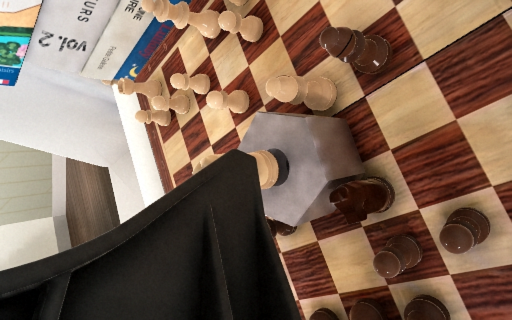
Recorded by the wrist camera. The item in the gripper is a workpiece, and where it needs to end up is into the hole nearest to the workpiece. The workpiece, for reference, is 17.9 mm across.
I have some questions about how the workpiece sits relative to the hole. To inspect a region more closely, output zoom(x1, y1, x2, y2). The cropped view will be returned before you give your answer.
zoom(230, 120, 330, 220)
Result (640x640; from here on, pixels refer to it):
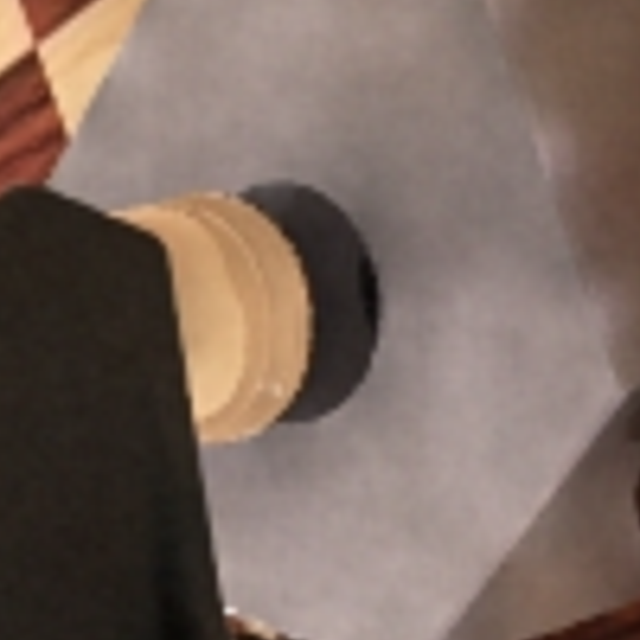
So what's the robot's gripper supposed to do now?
Move the workpiece 1.8 mm further from the camera. Then guide it straight in.
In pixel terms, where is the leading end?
[221, 316]
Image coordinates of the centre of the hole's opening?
[282, 302]
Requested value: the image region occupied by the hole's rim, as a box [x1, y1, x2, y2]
[192, 181, 380, 422]
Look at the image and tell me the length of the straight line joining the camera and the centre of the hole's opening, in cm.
15.9 cm
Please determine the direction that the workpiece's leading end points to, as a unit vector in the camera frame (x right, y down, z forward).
[0.69, -0.06, 0.72]
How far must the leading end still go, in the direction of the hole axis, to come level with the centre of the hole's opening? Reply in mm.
9.2 mm
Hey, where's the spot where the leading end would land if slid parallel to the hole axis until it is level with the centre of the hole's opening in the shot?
[301, 305]
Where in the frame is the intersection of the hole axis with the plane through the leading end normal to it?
[202, 313]
